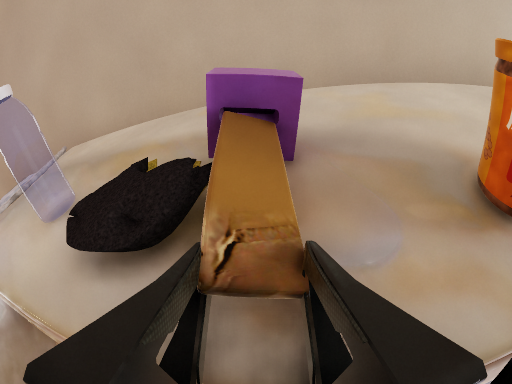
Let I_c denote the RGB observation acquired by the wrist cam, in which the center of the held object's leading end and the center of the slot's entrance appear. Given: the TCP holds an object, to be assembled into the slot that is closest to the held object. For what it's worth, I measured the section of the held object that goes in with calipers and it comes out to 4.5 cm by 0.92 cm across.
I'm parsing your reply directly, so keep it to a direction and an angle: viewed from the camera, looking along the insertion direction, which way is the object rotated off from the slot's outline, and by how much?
clockwise 14°
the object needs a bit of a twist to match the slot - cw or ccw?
ccw
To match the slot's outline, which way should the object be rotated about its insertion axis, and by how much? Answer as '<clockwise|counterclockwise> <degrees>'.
counterclockwise 14
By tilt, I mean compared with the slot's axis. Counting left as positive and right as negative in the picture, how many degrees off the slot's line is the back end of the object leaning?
-2°
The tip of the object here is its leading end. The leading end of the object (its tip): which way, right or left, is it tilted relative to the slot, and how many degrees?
Left, 2°
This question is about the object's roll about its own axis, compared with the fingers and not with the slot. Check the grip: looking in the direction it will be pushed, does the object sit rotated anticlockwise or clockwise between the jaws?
It sits rotated clockwise between the jaws.
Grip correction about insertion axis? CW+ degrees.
-17°
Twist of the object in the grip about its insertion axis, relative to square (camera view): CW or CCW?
CW
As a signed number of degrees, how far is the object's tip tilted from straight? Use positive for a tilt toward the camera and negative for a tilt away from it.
+7°
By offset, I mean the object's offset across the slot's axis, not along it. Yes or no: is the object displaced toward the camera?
No
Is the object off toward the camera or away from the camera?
away from the camera
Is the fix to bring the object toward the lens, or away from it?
Toward the lens, 2.9 mm.
